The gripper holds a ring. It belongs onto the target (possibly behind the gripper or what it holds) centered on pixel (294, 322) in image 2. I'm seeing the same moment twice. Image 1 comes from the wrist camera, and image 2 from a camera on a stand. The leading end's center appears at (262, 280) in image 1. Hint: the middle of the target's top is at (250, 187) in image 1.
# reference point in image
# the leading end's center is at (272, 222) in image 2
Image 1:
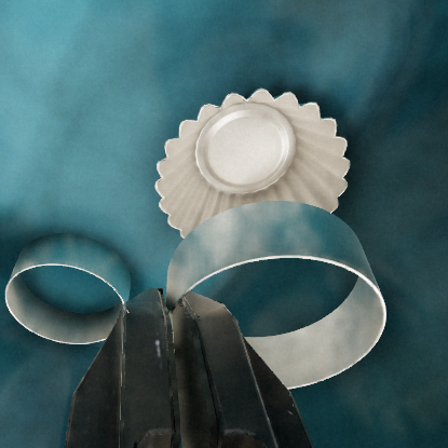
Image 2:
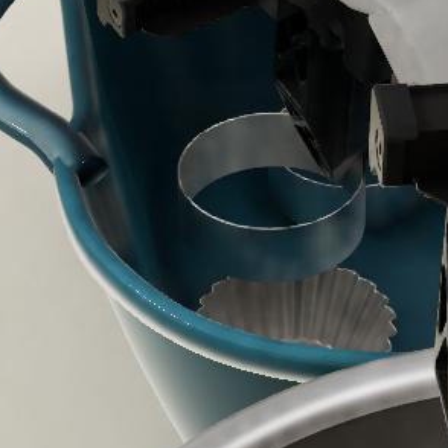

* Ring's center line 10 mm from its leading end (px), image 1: (267, 310)
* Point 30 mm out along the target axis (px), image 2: (294, 233)
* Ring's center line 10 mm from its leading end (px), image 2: (271, 192)
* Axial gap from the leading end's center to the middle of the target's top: 2.97 cm
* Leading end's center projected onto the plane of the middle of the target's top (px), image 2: (273, 310)
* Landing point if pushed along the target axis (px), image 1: (252, 208)

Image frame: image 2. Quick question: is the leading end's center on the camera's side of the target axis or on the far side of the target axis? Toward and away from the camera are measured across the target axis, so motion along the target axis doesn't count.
Far side

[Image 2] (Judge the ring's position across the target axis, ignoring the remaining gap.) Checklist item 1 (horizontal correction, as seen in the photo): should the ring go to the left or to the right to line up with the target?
Right

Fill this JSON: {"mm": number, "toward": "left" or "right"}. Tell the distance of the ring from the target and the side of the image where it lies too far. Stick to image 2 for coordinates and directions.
{"mm": 5.7, "toward": "left"}

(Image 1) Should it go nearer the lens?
Yes
